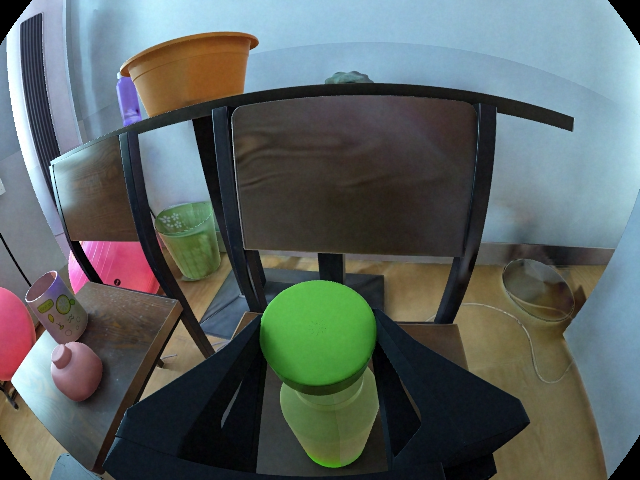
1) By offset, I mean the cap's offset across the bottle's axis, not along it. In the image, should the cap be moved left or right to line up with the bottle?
Right
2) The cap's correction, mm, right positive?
2.5 mm
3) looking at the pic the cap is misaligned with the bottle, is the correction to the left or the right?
to the right
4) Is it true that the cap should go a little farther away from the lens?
Yes
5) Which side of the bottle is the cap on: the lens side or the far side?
the lens side
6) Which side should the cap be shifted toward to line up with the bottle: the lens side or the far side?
the far side
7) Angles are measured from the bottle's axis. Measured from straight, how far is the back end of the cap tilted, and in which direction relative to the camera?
12°, toward the camera
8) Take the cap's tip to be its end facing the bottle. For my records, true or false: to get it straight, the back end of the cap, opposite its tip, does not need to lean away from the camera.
False
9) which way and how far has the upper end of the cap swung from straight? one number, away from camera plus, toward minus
-12°
